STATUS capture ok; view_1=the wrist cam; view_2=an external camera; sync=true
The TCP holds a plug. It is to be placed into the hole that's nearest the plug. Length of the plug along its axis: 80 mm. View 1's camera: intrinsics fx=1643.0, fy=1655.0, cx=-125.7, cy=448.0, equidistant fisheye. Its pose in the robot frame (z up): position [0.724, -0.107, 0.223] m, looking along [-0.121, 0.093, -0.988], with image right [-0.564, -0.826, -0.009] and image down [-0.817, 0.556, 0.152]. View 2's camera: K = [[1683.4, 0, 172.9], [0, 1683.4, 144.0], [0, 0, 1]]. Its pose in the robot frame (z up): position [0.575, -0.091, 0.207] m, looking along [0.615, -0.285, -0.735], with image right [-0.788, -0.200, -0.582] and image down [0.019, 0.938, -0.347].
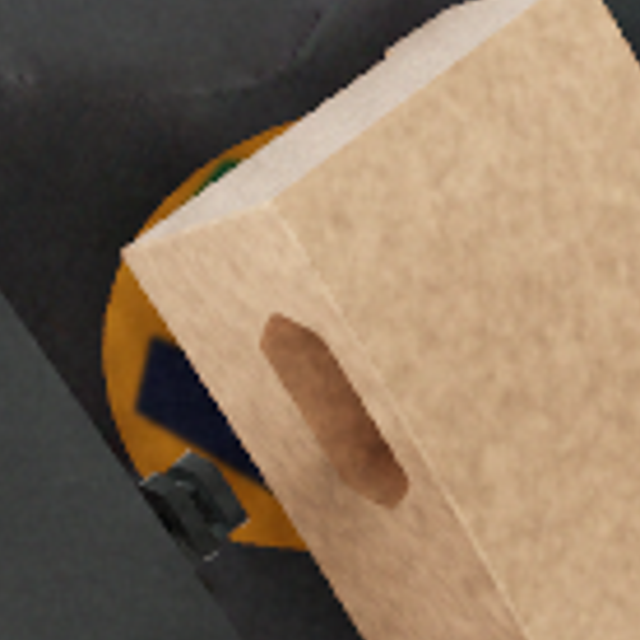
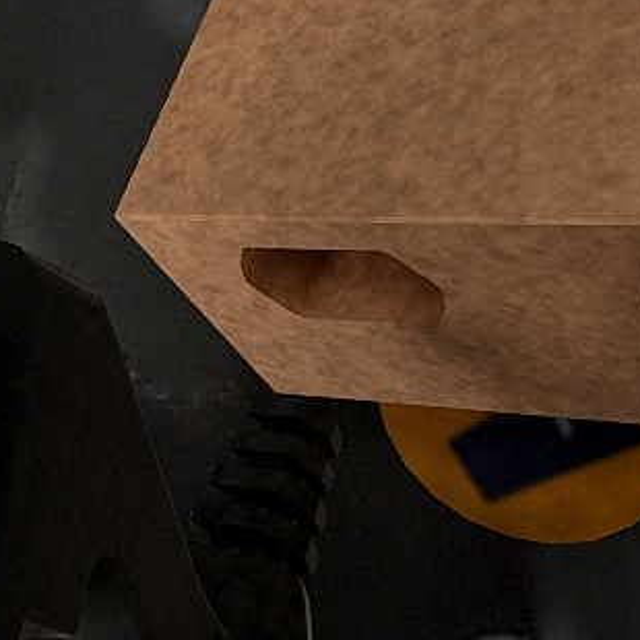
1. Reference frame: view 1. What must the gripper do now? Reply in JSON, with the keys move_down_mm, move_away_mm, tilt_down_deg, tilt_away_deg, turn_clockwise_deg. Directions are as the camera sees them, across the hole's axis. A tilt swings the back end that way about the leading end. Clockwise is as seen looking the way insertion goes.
{"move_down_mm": 1.7, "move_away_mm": -2.0, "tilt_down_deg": -1, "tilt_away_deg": 0, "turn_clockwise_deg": 0}
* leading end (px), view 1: [213, 489]
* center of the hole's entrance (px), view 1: [333, 413]
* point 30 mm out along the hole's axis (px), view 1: [127, 578]
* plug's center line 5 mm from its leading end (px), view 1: [179, 517]
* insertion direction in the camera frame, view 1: [0.79, -0.58, 0.19]
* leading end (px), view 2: [297, 417]
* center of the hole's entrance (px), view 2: [340, 286]
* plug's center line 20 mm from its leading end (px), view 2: [236, 584]
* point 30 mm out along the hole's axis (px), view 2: [252, 526]
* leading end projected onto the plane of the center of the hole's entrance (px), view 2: [341, 297]
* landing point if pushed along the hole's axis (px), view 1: [318, 405]
